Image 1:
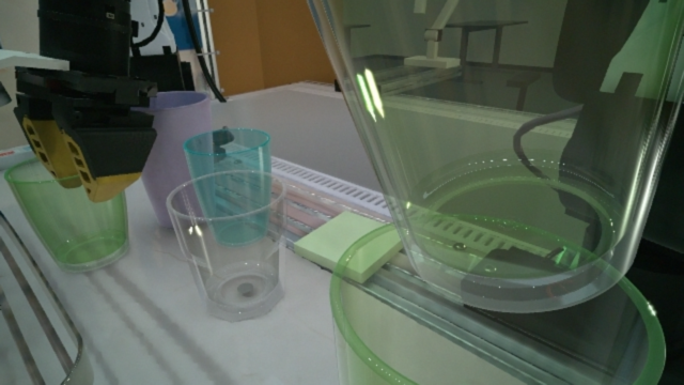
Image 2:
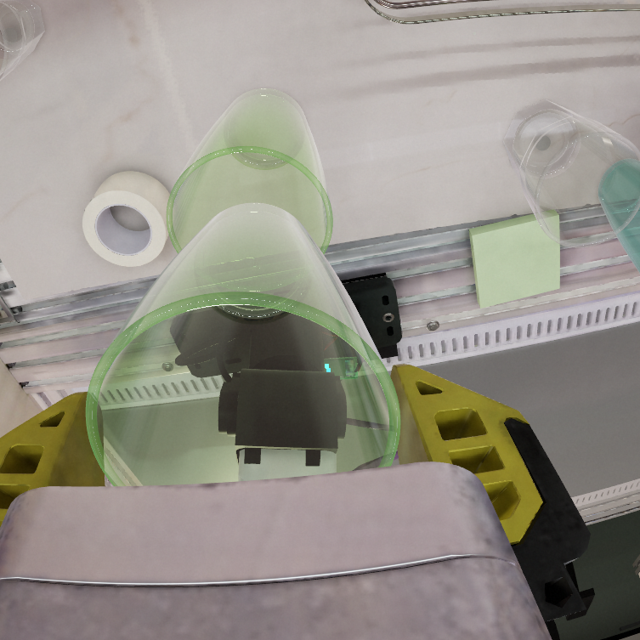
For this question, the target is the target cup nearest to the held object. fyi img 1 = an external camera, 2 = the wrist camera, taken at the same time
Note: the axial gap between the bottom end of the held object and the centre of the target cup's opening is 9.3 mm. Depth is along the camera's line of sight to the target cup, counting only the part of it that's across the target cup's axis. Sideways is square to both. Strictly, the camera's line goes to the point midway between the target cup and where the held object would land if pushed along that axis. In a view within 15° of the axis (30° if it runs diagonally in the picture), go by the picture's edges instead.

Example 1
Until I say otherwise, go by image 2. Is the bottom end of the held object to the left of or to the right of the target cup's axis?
right

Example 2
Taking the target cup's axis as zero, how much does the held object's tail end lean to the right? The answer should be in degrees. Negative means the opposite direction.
1

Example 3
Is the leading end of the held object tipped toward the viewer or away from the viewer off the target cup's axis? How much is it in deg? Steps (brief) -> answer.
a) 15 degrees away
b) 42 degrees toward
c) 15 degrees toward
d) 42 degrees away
Leading end at (254, 261)
50 mm back along its center line: (251, 302)
If it were straight, that would be at (246, 329)
The difference has a component of 24.3 px toward the viewer
At about 1.84 px/mm, that's 24.3 / 1.84 = 13.2 mm
Its tail end leans asin(13.2 / 50) = 15° that way, so its leading end points away from the viewer
So: a

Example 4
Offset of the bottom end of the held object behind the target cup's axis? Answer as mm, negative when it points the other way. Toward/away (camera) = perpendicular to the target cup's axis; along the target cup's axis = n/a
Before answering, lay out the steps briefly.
Image 2: leading end at (254, 261), target cup at (248, 225)
Image 1: leading end at (509, 233), target cup at (480, 283)
Let g be the gap along the axis, d the offset away from image 2's camera, and s the offset to the right in image 2
s ≈ 5.3 mm
In image 2 it looks 17.0 mm out along the axis: 0.52 g + 0.86 d - 0.02 s = 17.0
In image 1 it looks 15.8 mm out along the axis: 0.81 g + 0.43 d + 0.4 s = 15.8
Solving: g = 9.3 mm, d = 14.3 mm
So: 14.3
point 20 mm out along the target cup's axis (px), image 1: (489, 219)
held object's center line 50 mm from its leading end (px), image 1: (495, 63)
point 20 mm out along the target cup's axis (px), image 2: (245, 247)
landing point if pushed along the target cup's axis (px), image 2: (255, 251)
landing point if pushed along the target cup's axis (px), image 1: (504, 260)

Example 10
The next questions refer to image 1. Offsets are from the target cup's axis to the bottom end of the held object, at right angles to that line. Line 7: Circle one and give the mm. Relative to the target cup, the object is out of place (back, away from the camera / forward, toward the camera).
Back, away from the camera, 14.3 mm
